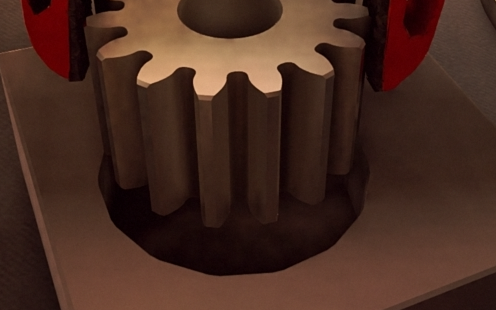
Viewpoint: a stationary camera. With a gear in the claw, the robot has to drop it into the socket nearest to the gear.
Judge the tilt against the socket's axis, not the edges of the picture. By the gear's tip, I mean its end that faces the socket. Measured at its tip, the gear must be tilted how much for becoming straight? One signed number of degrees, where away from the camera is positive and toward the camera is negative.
+2°

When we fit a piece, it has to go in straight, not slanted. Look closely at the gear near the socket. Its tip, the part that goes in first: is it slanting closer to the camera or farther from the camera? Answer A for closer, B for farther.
A

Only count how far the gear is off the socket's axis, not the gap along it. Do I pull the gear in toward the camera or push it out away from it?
Pull it in toward the camera, 2 mm.

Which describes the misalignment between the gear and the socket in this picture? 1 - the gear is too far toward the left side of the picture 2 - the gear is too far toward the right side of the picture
1

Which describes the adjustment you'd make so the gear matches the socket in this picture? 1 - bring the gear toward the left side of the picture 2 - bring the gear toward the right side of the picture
2

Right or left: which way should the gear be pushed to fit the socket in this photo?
It should be pushed to the right.

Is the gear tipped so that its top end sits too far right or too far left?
left

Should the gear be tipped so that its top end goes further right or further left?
right
